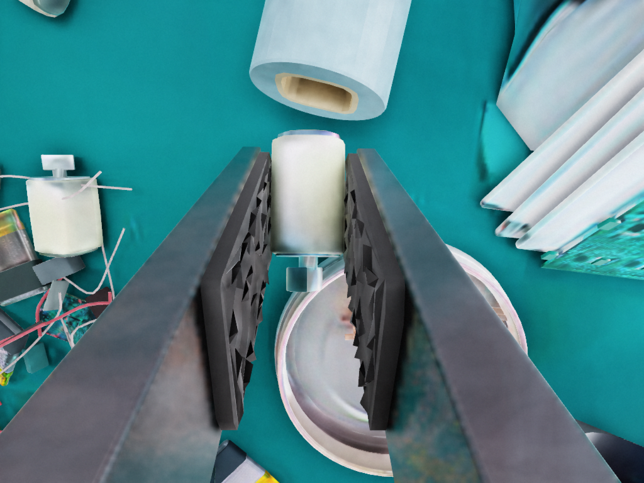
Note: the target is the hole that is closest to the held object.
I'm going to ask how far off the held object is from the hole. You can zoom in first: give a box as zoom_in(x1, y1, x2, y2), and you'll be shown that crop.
zoom_in(140, 0, 480, 340)
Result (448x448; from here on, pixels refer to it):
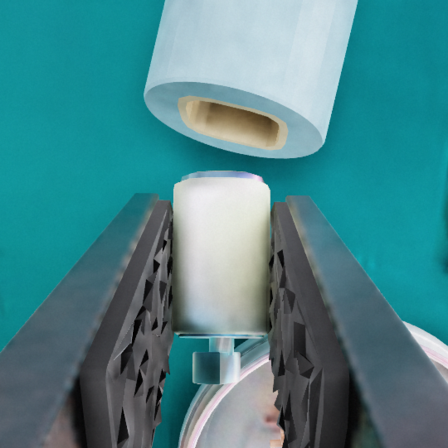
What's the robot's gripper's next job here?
Swing the held object's rear end 12 deg left and 5 deg farther from the camera, pivoting on its leading end. Shift the held object 8 mm farther from the camera. Then slide it straight in.
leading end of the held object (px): (222, 182)
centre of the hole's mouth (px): (233, 125)
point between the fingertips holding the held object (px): (221, 263)
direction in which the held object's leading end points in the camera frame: [0.01, -1.00, 0.06]
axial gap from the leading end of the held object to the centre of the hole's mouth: 12 mm
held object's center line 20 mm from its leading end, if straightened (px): (195, 301)
